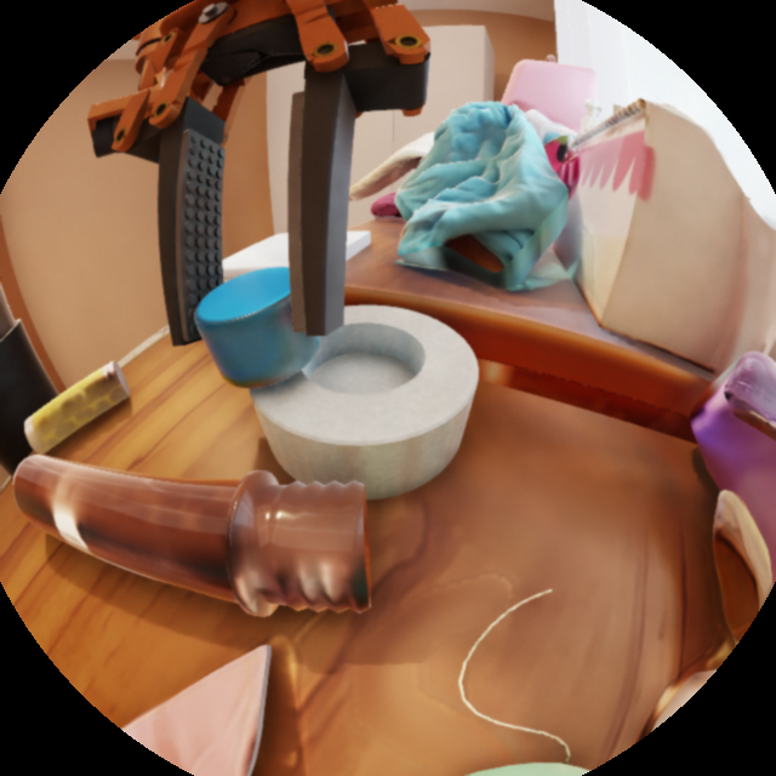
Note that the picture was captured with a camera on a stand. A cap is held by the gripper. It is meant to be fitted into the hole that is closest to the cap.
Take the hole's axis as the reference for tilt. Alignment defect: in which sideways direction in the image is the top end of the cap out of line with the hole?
Left
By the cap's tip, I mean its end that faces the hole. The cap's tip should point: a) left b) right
a
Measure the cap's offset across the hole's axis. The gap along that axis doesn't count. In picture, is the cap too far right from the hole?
No
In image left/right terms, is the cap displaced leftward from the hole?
Yes
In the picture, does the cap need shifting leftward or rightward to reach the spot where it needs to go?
It needs shifting rightward.
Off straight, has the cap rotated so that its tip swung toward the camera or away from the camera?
Away from the camera
